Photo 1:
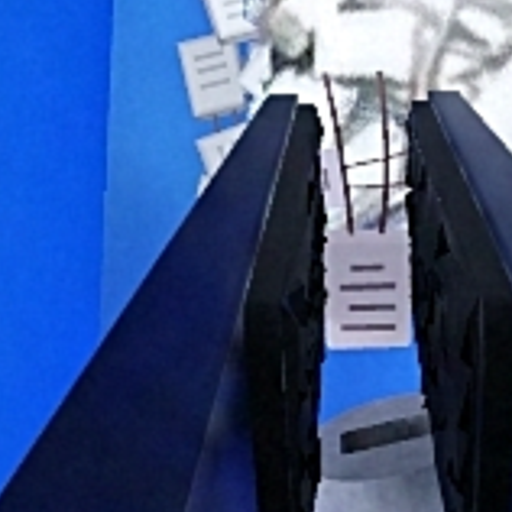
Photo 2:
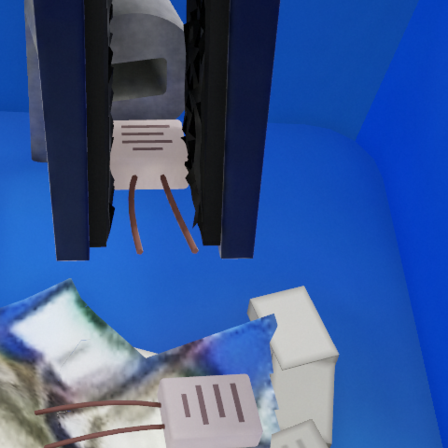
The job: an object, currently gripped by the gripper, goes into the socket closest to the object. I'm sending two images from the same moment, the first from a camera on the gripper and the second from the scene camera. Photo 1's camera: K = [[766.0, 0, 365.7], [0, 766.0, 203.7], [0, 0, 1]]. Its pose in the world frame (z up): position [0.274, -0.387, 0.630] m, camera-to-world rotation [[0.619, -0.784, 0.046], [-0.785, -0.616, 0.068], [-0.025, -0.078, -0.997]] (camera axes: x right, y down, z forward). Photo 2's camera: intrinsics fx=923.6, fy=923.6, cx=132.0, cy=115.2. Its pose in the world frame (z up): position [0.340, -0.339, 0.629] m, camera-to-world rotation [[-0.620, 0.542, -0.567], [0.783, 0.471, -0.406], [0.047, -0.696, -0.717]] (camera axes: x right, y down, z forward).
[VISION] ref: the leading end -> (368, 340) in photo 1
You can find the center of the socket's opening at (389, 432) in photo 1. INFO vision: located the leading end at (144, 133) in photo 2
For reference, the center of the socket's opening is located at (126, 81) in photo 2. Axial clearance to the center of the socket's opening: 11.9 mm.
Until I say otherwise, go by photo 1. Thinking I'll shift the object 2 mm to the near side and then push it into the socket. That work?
No. Swing the object's back end 11 degrees left and 14 degrees to the far side, pivoting on its leading end. Then make that move, and push it straight in.

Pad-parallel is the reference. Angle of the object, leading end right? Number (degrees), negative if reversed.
0

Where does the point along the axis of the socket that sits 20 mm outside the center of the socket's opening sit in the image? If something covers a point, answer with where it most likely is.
(352, 282)

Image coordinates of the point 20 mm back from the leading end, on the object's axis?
(365, 192)

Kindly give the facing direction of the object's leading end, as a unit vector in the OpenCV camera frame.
[0.02, 0.94, 0.35]

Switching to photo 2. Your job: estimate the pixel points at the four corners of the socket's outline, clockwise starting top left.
(85, 67), (167, 56), (166, 94), (86, 105)

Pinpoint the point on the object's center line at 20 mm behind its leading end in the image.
(150, 193)

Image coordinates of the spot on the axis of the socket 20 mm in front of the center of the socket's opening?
(159, 156)

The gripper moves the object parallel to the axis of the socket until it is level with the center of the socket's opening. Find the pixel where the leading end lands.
(126, 90)

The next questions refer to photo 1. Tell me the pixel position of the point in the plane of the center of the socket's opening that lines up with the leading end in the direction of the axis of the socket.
(389, 426)
